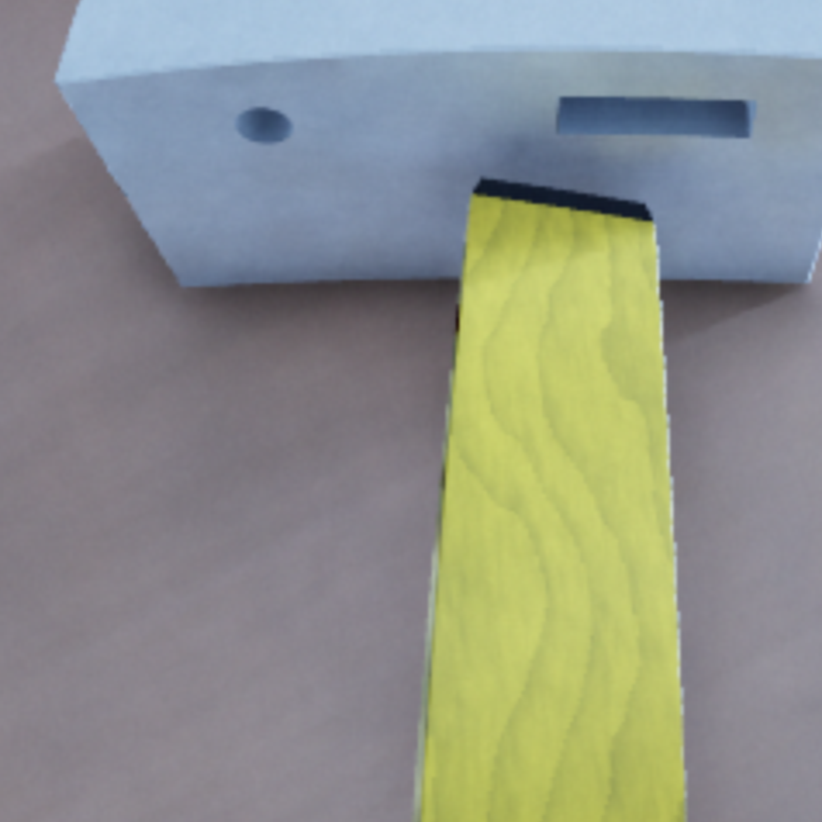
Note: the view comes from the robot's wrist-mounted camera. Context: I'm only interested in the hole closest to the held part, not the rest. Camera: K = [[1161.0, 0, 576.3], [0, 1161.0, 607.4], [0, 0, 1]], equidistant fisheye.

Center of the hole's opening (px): (655, 116)
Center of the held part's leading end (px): (563, 191)
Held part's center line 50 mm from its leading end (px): (553, 485)
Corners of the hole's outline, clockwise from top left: (554, 96), (757, 101), (751, 138), (556, 134)
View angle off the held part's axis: 43°
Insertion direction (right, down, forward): [0.02, -0.97, 0.25]
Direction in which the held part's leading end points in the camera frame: [0.02, -0.89, 0.45]
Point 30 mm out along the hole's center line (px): (658, 300)
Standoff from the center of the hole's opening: 7.6 mm
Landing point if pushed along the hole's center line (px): (564, 149)
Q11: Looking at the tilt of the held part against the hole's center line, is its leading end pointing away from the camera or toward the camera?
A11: Away
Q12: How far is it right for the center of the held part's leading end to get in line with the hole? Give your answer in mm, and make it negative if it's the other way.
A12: 12.9
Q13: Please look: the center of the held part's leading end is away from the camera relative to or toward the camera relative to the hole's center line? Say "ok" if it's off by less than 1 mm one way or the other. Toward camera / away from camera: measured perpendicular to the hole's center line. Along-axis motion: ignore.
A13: Away
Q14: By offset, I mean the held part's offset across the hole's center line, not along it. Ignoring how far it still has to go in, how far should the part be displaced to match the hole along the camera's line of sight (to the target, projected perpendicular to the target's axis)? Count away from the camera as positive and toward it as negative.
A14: -8.1 mm
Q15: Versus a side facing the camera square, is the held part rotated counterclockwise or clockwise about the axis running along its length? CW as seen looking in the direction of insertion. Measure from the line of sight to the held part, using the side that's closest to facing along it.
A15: Clockwise
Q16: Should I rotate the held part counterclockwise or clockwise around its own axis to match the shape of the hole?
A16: Counterclockwise
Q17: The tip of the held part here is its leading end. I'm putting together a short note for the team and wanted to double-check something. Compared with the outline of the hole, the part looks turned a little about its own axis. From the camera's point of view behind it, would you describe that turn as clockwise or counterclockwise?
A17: Clockwise
